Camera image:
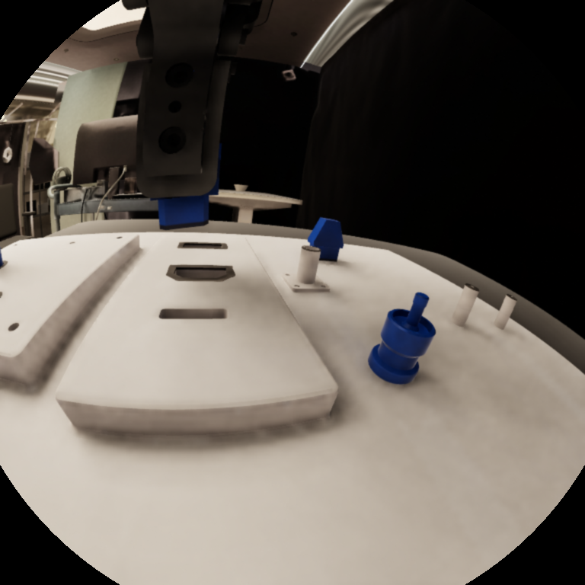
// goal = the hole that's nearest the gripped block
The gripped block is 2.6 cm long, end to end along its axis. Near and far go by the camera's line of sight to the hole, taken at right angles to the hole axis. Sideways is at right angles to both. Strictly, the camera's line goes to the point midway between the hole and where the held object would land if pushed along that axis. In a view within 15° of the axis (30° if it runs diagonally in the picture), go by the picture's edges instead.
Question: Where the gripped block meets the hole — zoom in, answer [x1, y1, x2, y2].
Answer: [110, 150, 250, 290]
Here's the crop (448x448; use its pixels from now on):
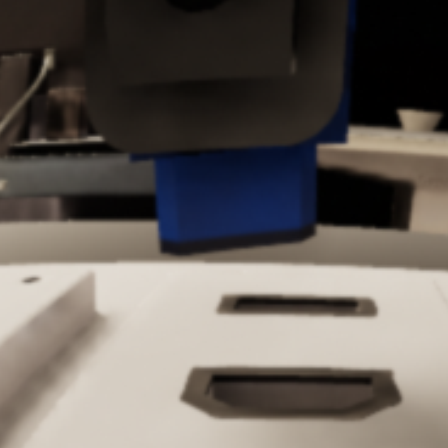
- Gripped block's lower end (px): (237, 237)
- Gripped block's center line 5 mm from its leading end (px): (235, 190)
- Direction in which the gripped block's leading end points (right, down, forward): [-0.14, 0.83, 0.54]
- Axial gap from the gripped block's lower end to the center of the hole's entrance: 15.8 mm
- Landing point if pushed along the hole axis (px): (234, 380)
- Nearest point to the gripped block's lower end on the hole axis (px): (294, 243)
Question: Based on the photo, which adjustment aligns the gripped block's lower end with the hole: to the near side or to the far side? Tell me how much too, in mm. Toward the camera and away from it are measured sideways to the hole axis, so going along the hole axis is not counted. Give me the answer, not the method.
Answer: Near side, 3.3 mm
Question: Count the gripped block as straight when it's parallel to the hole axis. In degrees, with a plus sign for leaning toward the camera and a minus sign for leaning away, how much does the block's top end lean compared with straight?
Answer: +8°
